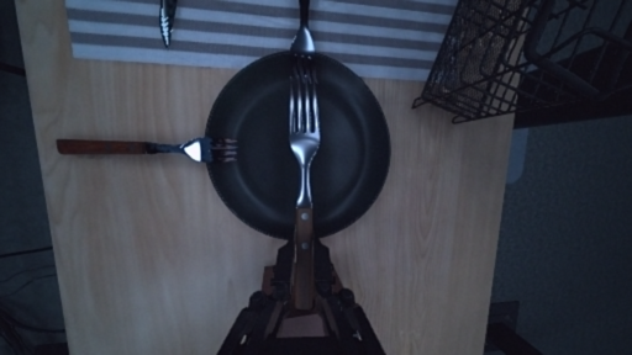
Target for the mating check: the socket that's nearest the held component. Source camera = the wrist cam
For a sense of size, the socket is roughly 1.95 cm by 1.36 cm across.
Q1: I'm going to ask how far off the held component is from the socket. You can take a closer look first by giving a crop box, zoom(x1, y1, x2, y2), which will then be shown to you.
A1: zoom(240, 200, 370, 330)
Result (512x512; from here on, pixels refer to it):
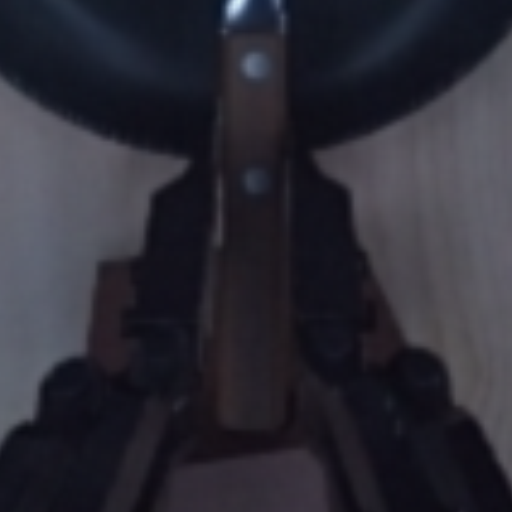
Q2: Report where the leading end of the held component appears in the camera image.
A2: (252, 415)
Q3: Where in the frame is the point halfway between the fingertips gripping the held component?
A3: (254, 99)
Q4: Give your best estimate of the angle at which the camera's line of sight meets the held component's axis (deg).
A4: 48 degrees
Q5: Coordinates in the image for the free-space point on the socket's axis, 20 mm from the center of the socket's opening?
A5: (259, 336)
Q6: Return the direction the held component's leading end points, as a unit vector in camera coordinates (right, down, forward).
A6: [-0.01, 0.99, 0.12]
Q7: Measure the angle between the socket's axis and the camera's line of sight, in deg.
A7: 49 degrees
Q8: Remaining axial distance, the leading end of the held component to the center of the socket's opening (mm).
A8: 1.2 mm
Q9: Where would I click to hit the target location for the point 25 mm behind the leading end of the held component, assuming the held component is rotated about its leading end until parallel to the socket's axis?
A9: (252, 321)
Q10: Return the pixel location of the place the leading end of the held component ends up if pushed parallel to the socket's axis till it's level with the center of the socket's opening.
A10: (252, 420)
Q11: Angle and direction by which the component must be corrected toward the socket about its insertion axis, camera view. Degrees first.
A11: 13° counterclockwise
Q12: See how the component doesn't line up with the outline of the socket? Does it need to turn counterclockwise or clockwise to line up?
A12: counterclockwise
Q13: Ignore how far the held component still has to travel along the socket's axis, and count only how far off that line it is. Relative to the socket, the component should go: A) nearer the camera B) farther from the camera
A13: B
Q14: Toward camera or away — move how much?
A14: 2.9 mm away from the camera.
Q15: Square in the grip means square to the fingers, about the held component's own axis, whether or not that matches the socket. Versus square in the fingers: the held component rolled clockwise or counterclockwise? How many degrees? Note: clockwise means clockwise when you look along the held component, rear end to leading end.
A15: Clockwise, 5 degrees
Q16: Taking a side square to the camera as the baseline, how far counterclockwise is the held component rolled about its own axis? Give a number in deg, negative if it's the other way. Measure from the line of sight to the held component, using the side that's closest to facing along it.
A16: -6
